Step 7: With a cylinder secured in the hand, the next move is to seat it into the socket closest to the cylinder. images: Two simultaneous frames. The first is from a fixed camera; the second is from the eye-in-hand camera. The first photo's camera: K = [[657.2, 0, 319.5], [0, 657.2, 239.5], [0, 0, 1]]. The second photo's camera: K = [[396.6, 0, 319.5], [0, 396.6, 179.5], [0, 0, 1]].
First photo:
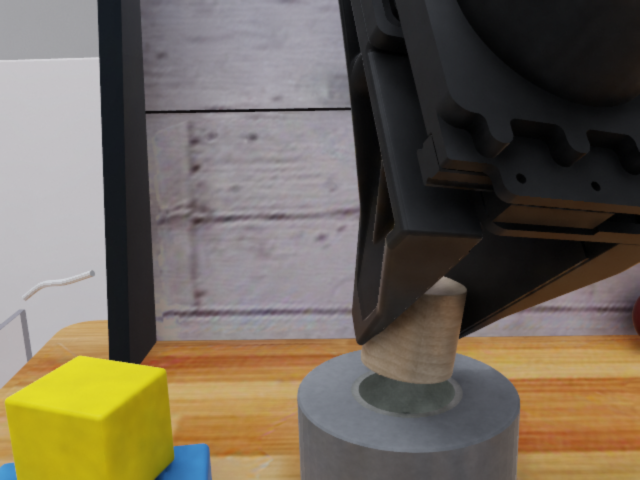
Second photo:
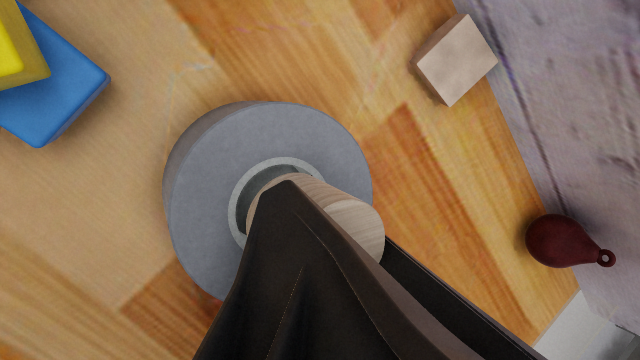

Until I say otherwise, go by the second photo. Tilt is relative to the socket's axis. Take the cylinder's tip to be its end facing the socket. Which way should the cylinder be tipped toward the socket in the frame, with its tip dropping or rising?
dropping
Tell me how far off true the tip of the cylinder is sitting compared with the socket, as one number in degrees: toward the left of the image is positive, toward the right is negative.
8°
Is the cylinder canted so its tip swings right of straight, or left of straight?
Left
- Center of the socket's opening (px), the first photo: (406, 389)
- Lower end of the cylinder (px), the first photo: (405, 364)
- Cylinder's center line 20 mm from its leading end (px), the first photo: (415, 307)
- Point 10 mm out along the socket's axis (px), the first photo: (406, 362)
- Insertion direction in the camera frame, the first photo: [0.03, 0.97, 0.25]
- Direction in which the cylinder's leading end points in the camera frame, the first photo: [-0.13, 0.97, 0.19]
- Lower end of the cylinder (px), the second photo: (290, 217)
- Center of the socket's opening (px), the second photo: (282, 210)
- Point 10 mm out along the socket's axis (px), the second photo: (292, 218)
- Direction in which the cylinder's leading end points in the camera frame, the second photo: [-0.53, -0.26, 0.81]
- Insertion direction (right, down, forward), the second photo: [-0.41, -0.19, 0.89]
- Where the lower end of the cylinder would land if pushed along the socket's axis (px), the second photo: (280, 210)
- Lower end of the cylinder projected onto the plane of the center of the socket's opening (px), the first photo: (405, 390)
